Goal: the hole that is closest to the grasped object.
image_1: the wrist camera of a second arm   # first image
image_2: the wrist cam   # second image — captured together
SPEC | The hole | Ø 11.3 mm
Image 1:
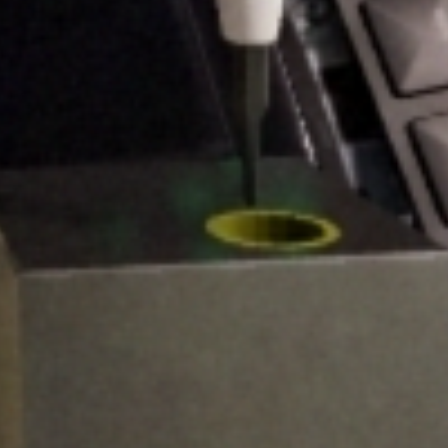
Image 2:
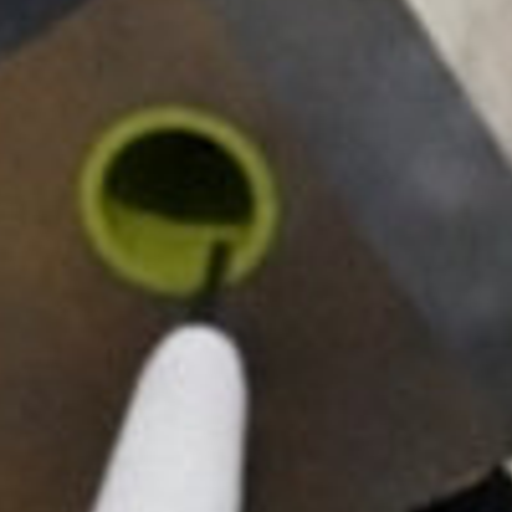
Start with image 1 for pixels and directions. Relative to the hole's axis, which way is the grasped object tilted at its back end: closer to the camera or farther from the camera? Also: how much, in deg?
Closer, 3°
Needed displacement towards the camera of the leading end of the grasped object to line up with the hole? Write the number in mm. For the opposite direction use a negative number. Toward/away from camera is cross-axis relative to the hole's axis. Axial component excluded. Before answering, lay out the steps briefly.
Image 1: leading end at [250, 212], hole at [271, 228]
Image 2: leading end at [223, 239], hole at [177, 203]
Let g be the gap along the axis, d the offset away from image 1's camera, and s the offset to the right in image 1
s ≈ -2.2 mm
In image 1 it looks 1.6 mm out along the axis: 0.96 g + 0.28 d = 1.6
In image 2 it looks 3.8 mm across the axis (right is positive): -0.83 d - 0.56 s = 3.8
Solving: g = 2.6 mm, d = -3.1 mm
Final answer: -3.1
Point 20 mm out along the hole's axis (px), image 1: [267, 47]
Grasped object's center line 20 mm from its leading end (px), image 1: [249, 30]
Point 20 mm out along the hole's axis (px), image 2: [131, 338]
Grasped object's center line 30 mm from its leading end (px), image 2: [181, 446]
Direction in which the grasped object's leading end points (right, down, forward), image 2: [0.07, -0.62, 0.78]
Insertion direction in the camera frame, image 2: [0.12, -0.64, 0.76]
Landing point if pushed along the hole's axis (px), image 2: [228, 223]
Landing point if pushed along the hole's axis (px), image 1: [250, 236]
